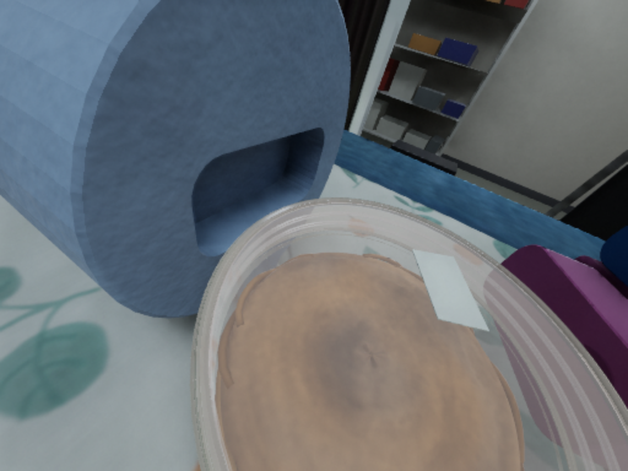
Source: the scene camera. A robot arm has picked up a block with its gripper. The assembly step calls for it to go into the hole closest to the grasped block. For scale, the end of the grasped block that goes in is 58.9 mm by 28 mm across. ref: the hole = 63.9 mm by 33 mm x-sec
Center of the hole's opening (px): [275, 185]
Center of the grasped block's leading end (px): [537, 321]
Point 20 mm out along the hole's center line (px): [323, 211]
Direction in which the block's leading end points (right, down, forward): [-0.91, -0.40, 0.07]
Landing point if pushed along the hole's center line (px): [291, 188]
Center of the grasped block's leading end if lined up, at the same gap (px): [567, 346]
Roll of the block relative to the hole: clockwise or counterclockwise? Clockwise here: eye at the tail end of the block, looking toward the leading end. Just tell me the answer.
Clockwise
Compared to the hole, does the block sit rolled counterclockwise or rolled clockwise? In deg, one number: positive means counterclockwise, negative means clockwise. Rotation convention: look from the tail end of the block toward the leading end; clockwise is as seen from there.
-3
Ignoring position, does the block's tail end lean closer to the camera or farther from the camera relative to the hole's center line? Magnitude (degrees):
Farther, 11 deg
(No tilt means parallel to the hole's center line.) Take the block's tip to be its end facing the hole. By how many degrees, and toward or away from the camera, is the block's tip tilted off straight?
11 degrees, toward the camera.
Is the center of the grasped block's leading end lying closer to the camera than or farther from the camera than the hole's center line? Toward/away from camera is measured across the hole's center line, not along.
Farther
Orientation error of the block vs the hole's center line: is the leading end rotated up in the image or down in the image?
Down
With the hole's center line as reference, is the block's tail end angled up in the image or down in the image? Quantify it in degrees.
Up, 5 deg
